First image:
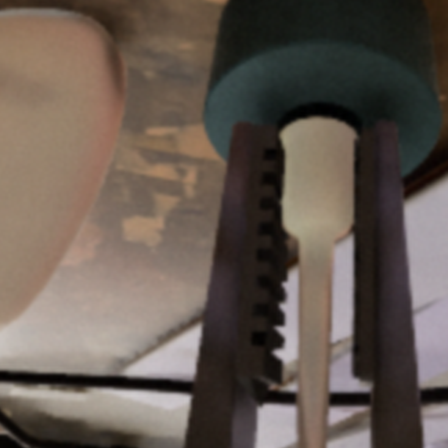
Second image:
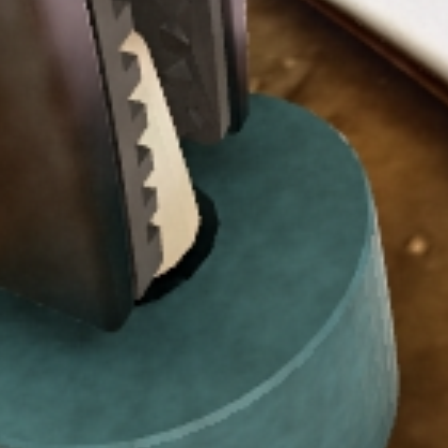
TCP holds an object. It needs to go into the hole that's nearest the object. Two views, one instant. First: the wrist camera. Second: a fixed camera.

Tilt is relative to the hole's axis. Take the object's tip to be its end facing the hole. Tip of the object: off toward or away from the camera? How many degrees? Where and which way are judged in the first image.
Toward, 7°
